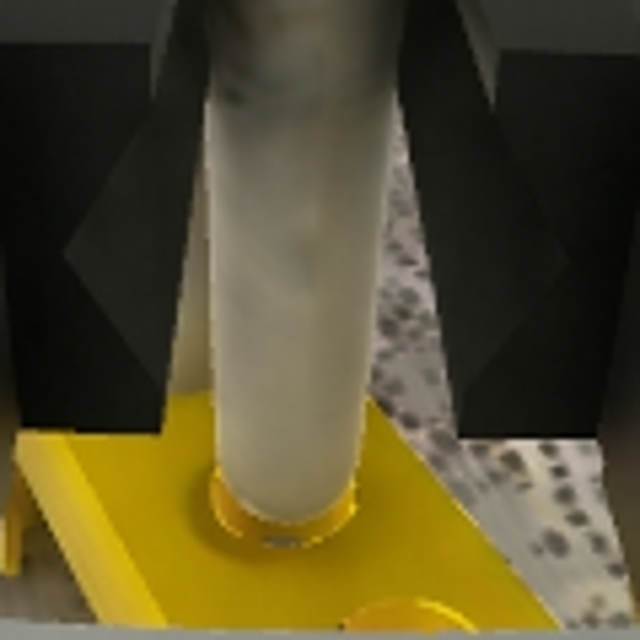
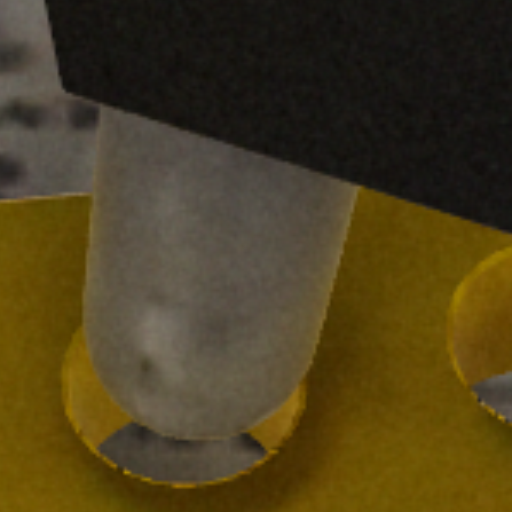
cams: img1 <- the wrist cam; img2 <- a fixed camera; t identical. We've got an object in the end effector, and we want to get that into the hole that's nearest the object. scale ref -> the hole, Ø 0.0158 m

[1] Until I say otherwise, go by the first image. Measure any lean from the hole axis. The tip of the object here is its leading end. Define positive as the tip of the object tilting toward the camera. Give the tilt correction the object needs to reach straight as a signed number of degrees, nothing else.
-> 4
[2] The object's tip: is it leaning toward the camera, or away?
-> away
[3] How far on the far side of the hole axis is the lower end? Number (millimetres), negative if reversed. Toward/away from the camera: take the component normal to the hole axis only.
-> -0.5
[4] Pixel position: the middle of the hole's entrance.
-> (283, 490)
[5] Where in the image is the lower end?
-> (287, 484)
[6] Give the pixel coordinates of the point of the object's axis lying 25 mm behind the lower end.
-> (293, 325)
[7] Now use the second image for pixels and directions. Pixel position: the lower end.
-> (193, 366)
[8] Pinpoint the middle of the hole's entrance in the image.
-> (185, 379)
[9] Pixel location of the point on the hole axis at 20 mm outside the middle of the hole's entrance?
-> (190, 213)
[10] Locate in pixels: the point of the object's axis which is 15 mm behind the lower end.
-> (214, 248)
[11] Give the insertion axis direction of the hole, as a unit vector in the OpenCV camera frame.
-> [-0.11, 0.54, 0.84]
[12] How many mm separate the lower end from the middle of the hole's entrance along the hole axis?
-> 1.4 mm
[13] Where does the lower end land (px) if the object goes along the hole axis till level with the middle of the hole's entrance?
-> (193, 377)
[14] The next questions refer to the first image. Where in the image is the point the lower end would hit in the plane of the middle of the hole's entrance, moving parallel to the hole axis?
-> (286, 493)
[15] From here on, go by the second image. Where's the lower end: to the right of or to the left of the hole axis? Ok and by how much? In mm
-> 0.6 mm right
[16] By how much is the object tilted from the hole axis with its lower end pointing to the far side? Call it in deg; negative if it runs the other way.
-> 1
